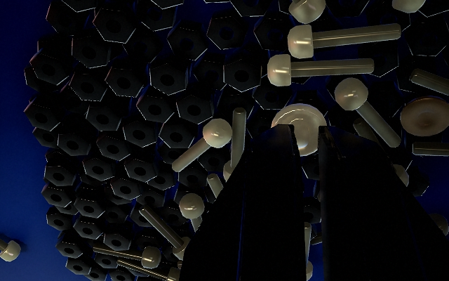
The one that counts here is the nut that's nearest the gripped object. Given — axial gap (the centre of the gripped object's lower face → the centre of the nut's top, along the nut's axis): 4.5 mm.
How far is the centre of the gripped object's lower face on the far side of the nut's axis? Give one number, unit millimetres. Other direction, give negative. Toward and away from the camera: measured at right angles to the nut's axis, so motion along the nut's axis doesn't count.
1

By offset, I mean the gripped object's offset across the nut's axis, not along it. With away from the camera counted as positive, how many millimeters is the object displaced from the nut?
1 mm

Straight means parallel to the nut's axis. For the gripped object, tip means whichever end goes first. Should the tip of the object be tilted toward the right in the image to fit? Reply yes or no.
yes

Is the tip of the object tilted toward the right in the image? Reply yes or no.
no

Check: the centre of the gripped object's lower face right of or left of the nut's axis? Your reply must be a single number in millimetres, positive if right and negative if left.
-2

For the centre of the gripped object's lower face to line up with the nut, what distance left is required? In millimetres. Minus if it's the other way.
-2

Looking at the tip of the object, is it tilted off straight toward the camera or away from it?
Away

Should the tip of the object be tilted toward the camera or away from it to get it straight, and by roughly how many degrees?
Toward the camera, 14°

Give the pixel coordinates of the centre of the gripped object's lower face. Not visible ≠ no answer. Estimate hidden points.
[298, 128]

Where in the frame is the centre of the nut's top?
[308, 112]

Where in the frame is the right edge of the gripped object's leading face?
[326, 128]

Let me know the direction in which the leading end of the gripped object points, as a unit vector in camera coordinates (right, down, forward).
[0.06, -0.46, 0.89]

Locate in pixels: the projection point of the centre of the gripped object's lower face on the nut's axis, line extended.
[307, 126]

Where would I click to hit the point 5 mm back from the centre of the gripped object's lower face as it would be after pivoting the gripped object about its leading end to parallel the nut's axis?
[297, 144]

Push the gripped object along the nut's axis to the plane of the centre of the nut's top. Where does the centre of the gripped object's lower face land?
[299, 115]

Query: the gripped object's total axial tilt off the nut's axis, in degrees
15
